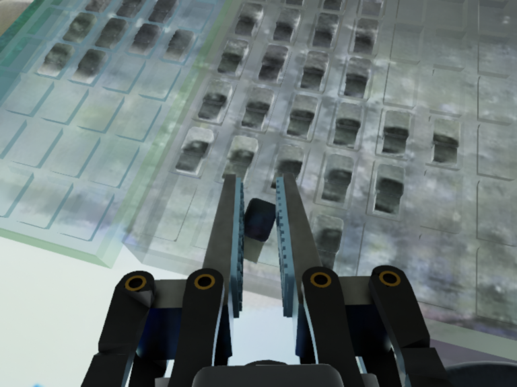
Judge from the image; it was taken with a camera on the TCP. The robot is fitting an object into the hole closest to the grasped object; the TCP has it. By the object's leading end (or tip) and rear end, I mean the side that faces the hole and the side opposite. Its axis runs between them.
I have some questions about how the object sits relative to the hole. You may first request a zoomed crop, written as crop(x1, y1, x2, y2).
crop(190, 150, 360, 320)
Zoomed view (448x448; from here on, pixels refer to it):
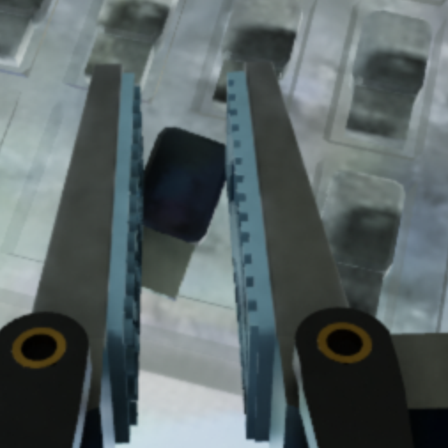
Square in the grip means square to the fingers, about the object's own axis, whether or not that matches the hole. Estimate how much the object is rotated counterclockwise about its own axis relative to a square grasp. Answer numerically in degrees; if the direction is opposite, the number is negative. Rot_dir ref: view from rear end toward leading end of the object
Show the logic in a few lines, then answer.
Across its leading end, its midline runs from (135, 202) to (209, 229)
Square in the fingers, that would run from (133, 216) to (211, 215)
So it's rolled about 21° clockwise
So: -21
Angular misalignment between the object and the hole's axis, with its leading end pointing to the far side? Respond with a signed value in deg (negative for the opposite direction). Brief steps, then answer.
Leading end at (172, 215)
10 mm back along its center line: (171, 205)
If it were straight, that would be at (170, 193)
The difference has a component of 11.4 px to the near side
At about 5.25 px/mm, that's 11.4 / 5.25 = 2.2 mm
Its rear end leans asin(2.2 / 10) = 13° that way, so its leading end points to the far side
So: +13
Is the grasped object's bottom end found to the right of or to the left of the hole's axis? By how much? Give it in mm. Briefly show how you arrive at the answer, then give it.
Leading end at (172, 215), hole at (210, 214)
Gap along the axis ≈ 8.1 mm
Pushed straight in, it lands at (174, 232)
Its miss has a component of 37.5 px left
Scale that way ≈ 5.24 px/mm
Offset = 37.5 / 5.24 = 7.2 mm
So: Left, 7.2 mm
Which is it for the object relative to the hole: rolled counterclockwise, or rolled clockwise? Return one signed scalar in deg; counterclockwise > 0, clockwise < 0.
-6
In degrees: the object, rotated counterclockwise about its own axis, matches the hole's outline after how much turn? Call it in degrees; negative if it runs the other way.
+6
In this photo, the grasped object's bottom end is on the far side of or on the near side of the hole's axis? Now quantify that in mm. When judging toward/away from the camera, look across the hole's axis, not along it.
Near side, 3.2 mm
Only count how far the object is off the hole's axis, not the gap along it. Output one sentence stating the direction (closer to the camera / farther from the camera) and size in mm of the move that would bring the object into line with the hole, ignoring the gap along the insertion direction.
Move it 3.2 mm farther from the camera.
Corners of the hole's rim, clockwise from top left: (184, 126), (280, 147), (239, 311), (136, 285)
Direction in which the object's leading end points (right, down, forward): [0.01, 0.28, 0.96]
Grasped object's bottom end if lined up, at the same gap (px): (210, 196)
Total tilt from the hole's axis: 13°
